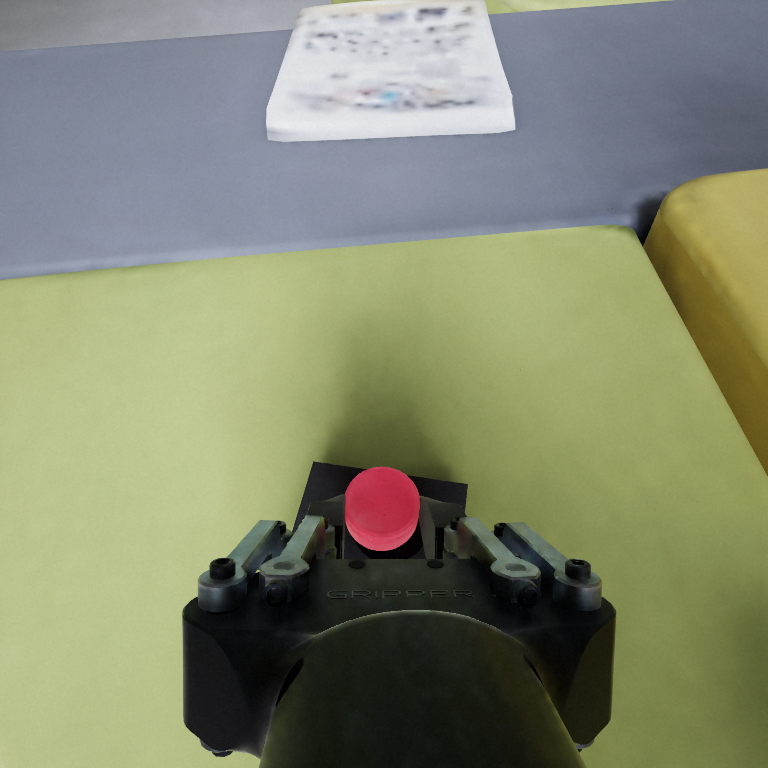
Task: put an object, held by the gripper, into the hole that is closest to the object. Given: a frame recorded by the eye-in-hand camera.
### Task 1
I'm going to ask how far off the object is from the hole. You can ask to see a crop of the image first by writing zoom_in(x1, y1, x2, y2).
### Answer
zoom_in(300, 410, 490, 600)
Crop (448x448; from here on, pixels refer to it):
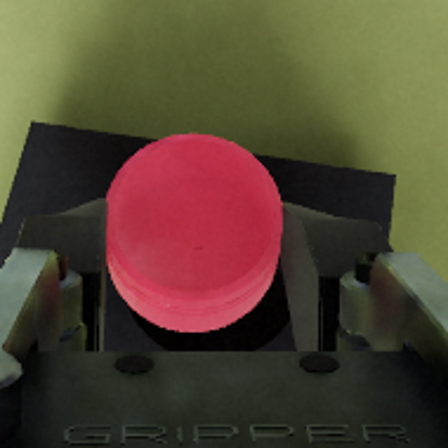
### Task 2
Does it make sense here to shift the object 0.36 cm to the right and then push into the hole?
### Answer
No. Tilt the object's top 4 degrees to the left, pivoting on its leading end. Then make that move, and guide it straight in.
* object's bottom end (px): [191, 253]
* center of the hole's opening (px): [212, 269]
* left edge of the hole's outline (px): [121, 279]
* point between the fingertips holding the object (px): [191, 213]
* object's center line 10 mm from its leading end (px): [192, 231]
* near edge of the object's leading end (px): [200, 334]
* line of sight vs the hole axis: 23 degrees
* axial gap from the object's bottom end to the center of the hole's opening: 0.66 cm
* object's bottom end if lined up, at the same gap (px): [211, 255]
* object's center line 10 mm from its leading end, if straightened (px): [189, 230]
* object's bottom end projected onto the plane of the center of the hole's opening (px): [193, 267]
